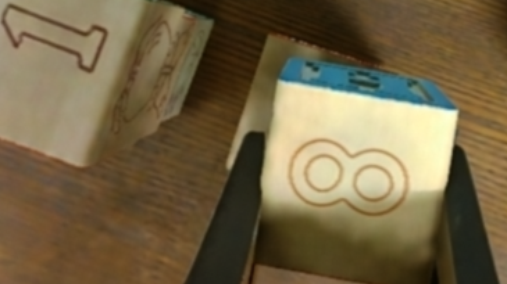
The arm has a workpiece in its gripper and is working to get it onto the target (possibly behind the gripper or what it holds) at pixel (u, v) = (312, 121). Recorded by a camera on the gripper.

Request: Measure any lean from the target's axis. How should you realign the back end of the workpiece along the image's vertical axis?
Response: Tilt it up
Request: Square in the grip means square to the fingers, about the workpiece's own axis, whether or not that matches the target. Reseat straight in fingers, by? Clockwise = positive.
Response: -5.3°
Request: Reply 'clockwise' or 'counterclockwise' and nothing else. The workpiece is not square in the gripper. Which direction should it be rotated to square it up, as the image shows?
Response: counterclockwise
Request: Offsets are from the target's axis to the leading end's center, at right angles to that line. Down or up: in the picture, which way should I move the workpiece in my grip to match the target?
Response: up
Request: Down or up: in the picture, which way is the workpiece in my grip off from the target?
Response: down
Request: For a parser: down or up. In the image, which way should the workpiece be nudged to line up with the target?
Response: up
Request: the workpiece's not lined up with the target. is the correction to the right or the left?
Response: to the left
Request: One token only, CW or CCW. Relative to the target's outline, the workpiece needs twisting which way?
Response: CW
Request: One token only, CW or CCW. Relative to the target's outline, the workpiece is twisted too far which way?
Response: CCW
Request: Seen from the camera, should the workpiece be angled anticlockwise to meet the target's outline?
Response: No
